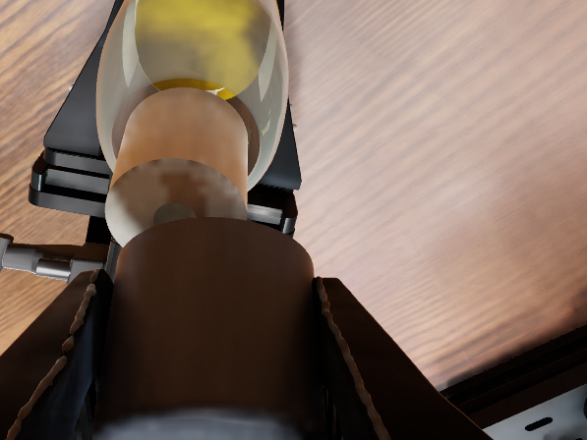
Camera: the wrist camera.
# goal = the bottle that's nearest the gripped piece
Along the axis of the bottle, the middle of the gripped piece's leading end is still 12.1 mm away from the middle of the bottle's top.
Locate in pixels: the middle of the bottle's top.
(175, 219)

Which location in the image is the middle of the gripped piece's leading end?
(215, 272)

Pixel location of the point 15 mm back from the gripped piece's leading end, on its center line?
(212, 368)

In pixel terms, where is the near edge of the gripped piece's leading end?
(224, 217)

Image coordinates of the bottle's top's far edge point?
(171, 272)

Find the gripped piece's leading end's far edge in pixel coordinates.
(208, 317)

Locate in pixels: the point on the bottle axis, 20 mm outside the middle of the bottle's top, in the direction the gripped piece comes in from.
(162, 309)

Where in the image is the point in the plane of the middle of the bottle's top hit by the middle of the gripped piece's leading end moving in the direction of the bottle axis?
(217, 222)

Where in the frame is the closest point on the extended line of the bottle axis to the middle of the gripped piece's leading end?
(168, 270)

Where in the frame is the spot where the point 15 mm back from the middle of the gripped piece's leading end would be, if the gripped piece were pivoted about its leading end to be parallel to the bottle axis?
(211, 353)

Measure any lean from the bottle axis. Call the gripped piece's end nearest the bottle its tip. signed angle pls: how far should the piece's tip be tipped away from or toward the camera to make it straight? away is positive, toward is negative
+15°

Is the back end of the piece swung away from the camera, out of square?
Yes

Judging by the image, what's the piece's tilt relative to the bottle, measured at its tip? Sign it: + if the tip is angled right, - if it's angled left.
-2°
